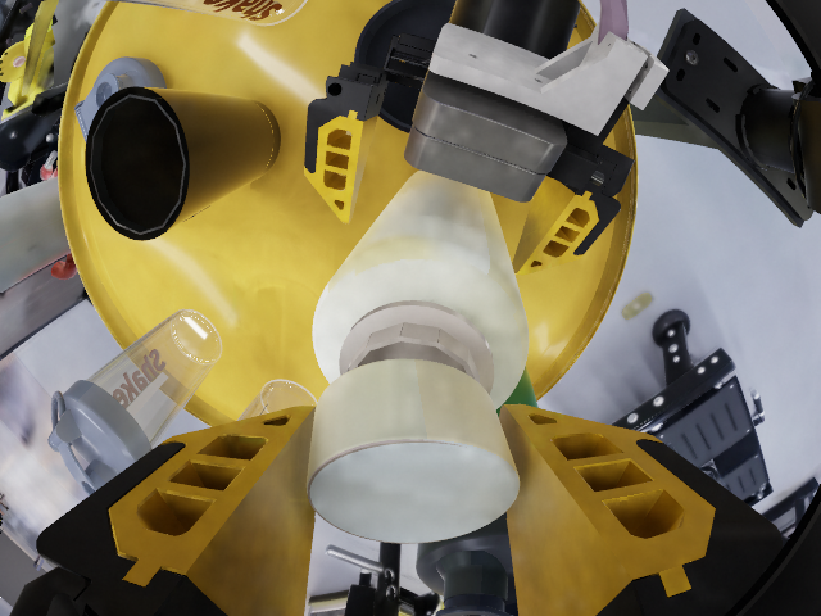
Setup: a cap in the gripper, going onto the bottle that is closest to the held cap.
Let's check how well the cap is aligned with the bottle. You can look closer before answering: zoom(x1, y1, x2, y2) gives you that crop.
zoom(240, 270, 560, 590)
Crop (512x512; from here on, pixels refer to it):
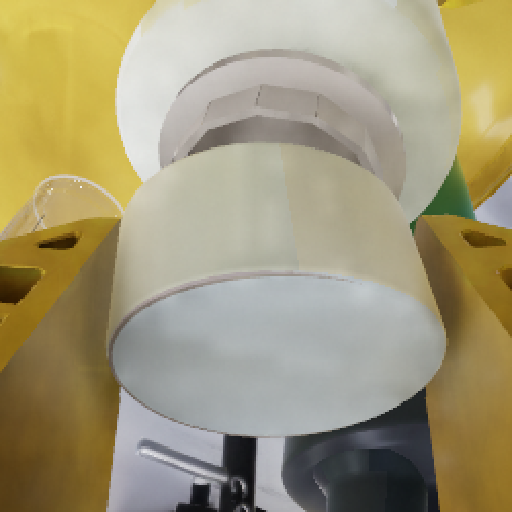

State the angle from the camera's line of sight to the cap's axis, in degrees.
48°

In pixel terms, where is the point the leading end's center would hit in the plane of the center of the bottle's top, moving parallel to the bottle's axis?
(272, 198)

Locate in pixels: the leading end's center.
(263, 243)

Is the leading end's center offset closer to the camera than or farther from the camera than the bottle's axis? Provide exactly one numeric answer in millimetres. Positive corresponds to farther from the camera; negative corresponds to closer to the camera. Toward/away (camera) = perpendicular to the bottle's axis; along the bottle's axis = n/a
0

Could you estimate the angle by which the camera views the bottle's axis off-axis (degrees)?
40°

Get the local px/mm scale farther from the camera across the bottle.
4.5

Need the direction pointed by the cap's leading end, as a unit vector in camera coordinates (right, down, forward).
[-0.03, -0.53, 0.85]

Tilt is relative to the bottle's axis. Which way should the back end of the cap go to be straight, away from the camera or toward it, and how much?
Toward the camera, 3 degrees.

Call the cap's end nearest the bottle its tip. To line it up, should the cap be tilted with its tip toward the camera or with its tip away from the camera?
Tilt it 3° with its tip away from the camera.

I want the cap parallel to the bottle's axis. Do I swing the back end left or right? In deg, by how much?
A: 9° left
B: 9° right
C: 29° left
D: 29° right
A

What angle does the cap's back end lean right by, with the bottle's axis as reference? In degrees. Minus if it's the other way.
9

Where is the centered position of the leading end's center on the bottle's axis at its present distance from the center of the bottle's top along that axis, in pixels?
(262, 244)

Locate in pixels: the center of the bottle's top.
(271, 199)

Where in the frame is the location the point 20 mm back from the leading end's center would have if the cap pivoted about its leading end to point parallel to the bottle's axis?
(242, 345)
